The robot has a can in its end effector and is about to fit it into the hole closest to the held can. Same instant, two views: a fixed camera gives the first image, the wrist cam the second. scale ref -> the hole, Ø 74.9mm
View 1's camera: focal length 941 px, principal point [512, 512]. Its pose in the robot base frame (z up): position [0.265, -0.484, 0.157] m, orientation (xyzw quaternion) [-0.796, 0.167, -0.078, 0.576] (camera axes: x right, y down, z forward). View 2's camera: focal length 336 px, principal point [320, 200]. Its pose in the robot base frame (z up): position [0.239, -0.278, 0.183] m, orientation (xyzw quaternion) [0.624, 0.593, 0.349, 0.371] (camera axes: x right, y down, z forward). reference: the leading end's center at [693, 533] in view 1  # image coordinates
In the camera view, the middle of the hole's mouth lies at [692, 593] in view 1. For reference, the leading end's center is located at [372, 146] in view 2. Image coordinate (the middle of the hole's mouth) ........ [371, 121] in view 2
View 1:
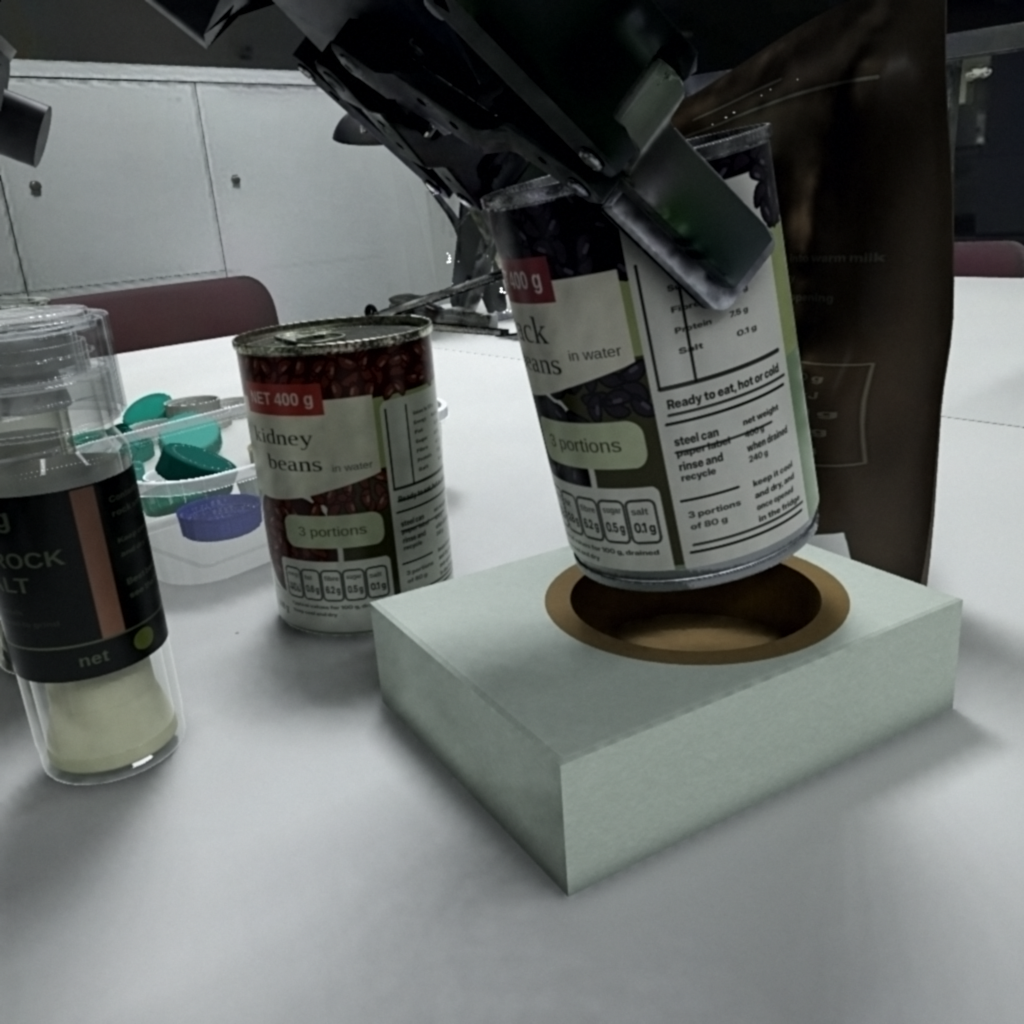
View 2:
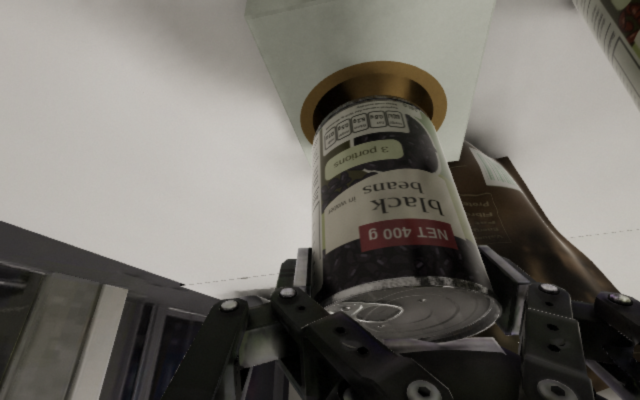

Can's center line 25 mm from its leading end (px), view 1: [678, 455]
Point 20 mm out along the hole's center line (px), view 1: [692, 532]
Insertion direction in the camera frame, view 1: [0.07, 0.94, 0.32]
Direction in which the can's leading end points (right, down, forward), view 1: [0.24, 0.91, 0.35]
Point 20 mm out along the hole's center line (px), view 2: [374, 146]
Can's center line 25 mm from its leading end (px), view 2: [377, 176]
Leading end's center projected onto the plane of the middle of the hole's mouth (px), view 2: [369, 120]
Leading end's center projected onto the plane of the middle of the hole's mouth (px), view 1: [693, 595]
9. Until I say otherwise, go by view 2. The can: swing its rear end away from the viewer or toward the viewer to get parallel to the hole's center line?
Away
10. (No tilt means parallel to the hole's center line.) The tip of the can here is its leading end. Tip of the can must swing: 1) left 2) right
2
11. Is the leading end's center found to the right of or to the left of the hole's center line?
Left
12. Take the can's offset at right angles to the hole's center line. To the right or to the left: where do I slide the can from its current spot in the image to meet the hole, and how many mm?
To the right, 1 mm
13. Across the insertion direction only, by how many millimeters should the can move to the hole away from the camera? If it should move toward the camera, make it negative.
+1 mm
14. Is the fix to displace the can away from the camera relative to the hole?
Yes
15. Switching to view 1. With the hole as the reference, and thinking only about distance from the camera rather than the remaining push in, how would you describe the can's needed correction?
Further from the camera
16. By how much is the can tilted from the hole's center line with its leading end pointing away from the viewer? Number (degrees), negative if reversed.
4
